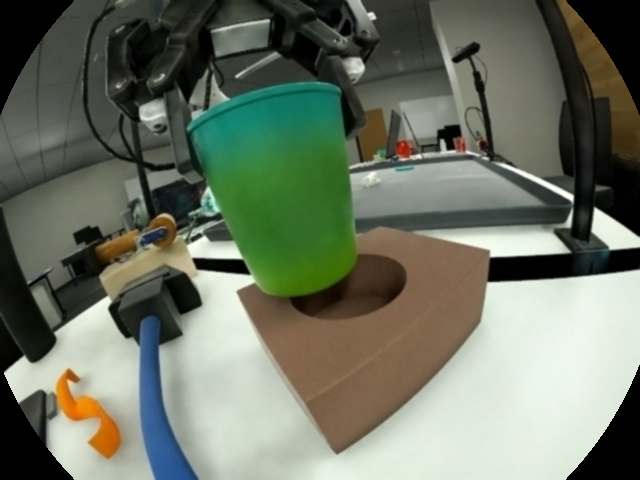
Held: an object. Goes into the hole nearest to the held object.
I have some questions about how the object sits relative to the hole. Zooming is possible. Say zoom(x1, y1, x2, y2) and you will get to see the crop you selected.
zoom(160, 30, 490, 360)
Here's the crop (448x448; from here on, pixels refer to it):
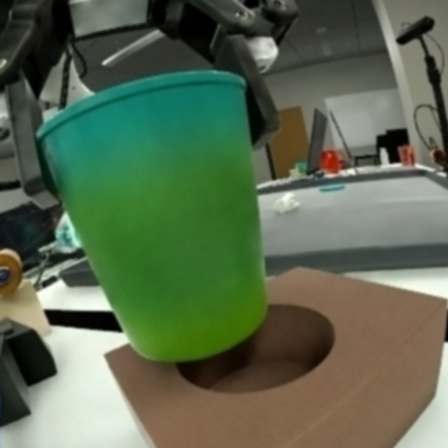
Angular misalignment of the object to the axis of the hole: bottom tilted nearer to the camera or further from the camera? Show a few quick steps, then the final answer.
If it were straight, the object would be seen about 66° from end-on
It's seen about 62° from end-on
Its back end leans 66 - 62 = 4° nearer to the camera, so its bottom points further from the camera
Final answer: Further
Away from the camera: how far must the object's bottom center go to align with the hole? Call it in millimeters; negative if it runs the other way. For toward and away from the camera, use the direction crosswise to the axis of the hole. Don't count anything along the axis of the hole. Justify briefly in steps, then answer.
Bottom at [198, 320], hole at [253, 340]
Gap along the axis ≈ 9.2 mm
Pushed straight in, it lands at [204, 342]
Its miss has a component of 9.9 px further from the camera
Scale that way ≈ 1.32 px/mm
Offset = 9.9 / 1.32 = 7.5 mm
Final answer: -7.5
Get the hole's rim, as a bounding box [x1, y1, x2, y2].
[175, 304, 334, 393]
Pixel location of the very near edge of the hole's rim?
[272, 388]
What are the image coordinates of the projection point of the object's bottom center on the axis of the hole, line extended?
[249, 317]
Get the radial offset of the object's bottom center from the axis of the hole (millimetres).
19.5
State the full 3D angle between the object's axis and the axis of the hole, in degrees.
4
